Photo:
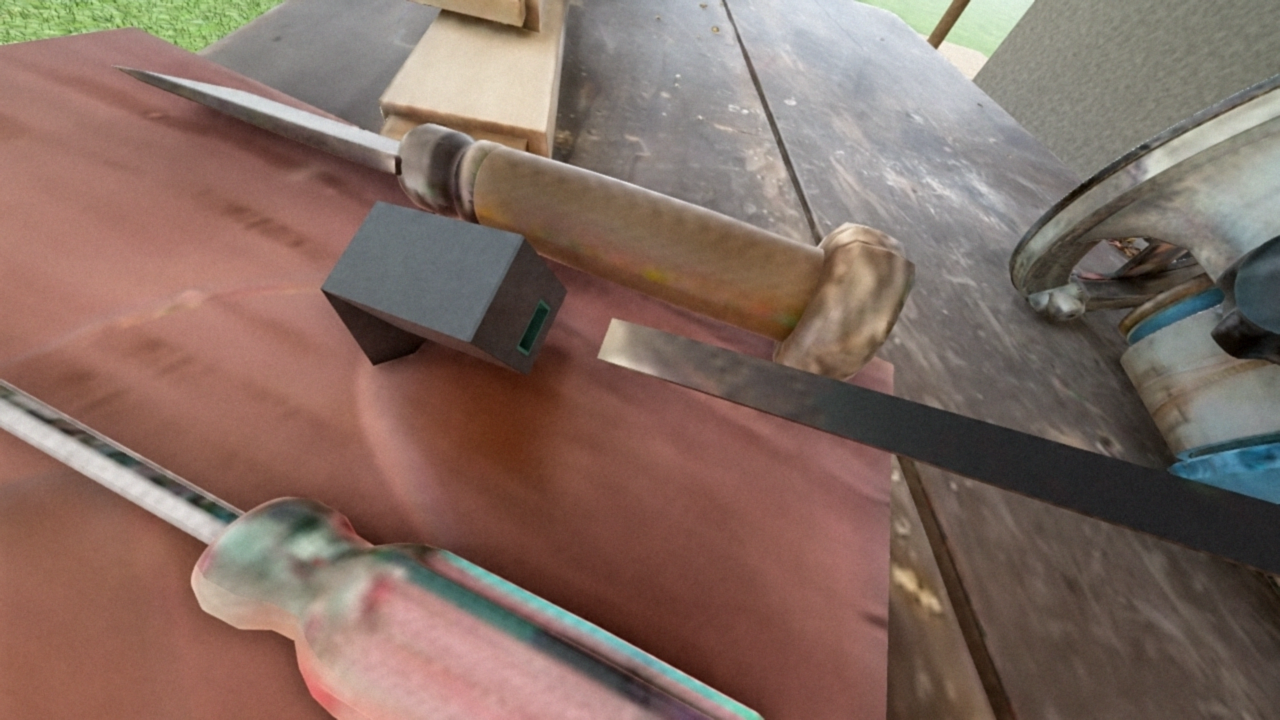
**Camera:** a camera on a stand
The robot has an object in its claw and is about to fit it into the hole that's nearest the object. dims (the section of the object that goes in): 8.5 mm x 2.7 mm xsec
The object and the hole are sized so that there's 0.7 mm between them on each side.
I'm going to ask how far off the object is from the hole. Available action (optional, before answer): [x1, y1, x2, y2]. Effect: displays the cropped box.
[480, 190, 740, 450]
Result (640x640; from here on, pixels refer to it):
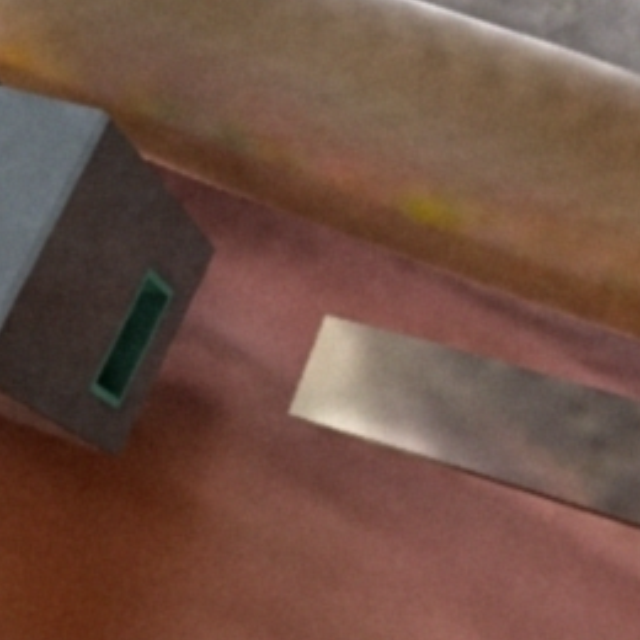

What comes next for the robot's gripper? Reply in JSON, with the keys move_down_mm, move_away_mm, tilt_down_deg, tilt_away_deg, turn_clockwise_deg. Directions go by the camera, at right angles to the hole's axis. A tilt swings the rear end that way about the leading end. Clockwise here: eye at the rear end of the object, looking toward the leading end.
{"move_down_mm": 2.3, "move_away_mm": -0.8, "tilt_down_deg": 1, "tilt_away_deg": -2, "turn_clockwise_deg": 4}

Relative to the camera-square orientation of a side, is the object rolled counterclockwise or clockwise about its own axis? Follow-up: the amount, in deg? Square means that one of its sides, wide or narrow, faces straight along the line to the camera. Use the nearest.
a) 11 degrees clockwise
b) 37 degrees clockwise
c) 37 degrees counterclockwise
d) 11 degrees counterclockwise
a

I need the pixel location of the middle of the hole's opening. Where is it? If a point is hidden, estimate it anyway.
(133, 338)

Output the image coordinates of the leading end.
(308, 364)

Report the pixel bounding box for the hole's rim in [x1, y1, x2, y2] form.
[95, 276, 168, 399]

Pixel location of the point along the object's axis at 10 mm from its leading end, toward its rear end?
(423, 400)

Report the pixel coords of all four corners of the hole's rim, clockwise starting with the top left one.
(147, 276), (168, 297), (119, 399), (95, 383)

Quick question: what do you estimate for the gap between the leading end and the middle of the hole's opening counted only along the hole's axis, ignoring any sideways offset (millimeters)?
15.6

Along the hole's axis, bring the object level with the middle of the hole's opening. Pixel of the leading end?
(147, 314)

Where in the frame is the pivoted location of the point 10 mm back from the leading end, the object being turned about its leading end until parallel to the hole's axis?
(422, 400)
